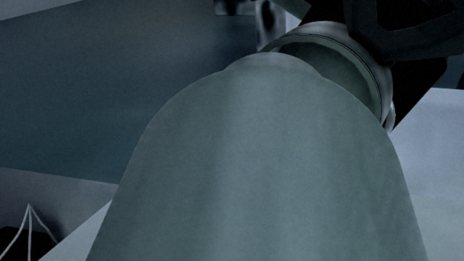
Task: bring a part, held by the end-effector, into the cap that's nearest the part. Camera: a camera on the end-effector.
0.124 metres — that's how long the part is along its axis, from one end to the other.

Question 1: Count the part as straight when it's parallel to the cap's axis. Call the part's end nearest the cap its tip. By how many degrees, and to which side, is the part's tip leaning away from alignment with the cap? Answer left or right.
18 degrees, left
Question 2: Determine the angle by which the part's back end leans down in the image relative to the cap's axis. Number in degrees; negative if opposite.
+9
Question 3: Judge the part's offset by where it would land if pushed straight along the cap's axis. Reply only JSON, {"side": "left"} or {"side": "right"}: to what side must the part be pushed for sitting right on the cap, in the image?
{"side": "right"}
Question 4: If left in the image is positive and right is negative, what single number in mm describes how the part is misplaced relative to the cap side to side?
+9.6 mm
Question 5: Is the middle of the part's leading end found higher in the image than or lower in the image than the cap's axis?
Higher
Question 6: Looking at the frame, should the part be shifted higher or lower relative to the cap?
Lower
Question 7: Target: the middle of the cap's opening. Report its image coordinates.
(305, 108)
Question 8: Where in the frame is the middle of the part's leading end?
(269, 109)
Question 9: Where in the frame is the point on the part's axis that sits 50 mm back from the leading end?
(263, 201)
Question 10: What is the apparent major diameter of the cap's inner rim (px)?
135 px
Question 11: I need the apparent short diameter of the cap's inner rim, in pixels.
123 px
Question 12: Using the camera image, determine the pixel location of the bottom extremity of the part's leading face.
(268, 161)
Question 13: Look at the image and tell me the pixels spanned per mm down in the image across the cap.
2.7
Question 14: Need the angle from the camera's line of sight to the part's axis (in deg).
29°
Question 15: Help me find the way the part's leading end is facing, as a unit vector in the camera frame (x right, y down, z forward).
[0.09, -0.51, 0.85]
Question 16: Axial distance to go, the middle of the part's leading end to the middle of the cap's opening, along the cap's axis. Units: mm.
10.0 mm
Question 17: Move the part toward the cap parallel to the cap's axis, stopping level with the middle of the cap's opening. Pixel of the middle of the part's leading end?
(279, 101)
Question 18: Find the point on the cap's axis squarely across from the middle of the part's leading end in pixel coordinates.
(296, 117)
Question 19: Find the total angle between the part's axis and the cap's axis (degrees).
20°
